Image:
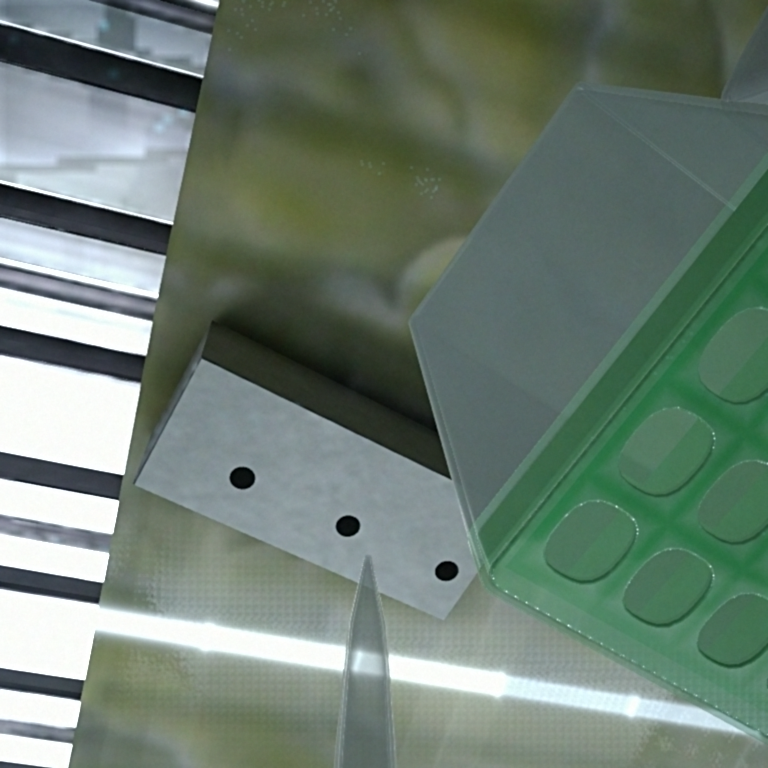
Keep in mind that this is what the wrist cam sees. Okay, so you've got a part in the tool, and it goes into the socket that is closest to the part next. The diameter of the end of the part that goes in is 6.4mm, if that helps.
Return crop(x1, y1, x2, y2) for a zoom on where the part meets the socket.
crop(260, 450, 460, 650)
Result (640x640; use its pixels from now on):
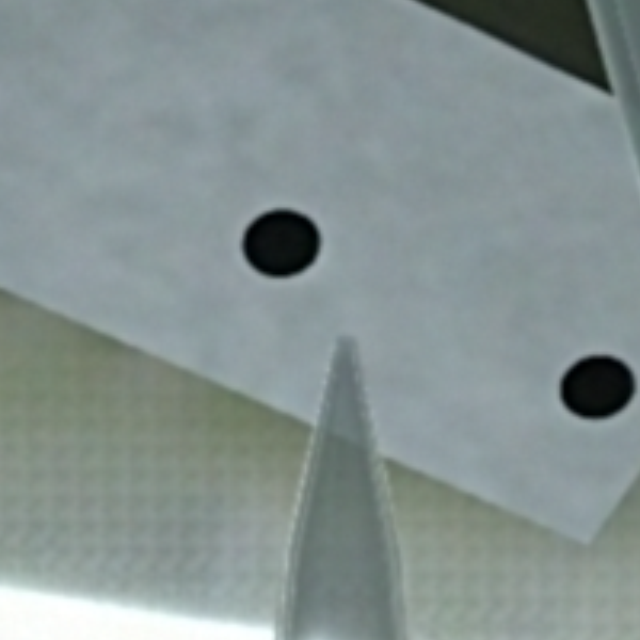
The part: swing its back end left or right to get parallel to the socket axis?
right
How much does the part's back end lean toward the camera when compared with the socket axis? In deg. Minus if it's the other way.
8.6
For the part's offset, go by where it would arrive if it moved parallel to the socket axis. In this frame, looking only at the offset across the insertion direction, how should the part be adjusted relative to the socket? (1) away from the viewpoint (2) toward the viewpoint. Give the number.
1
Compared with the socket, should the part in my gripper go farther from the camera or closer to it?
It should go farther from the camera.
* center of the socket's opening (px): (281, 243)
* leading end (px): (345, 346)
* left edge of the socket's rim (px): (241, 248)
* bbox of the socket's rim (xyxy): [241, 208, 321, 278]
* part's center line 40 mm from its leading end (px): (342, 607)
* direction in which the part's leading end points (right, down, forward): [-0.01, -0.24, 0.97]
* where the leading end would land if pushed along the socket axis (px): (326, 182)
